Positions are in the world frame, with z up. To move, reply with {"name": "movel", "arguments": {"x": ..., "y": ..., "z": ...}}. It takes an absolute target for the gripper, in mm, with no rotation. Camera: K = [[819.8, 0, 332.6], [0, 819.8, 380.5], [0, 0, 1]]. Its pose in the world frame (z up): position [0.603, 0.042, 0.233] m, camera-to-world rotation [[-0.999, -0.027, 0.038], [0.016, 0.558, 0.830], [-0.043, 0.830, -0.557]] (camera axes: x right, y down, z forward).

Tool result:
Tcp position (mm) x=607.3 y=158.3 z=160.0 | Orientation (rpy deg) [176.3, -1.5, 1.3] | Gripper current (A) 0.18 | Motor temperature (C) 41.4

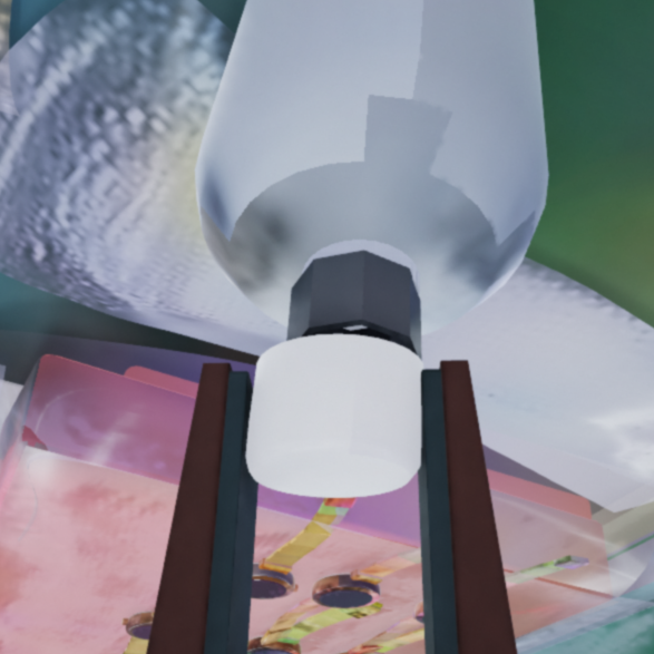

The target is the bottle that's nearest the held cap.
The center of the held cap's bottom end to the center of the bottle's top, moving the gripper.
{"name": "movel", "arguments": {"x": 604.9, "y": 160.4, "z": 156.5}}
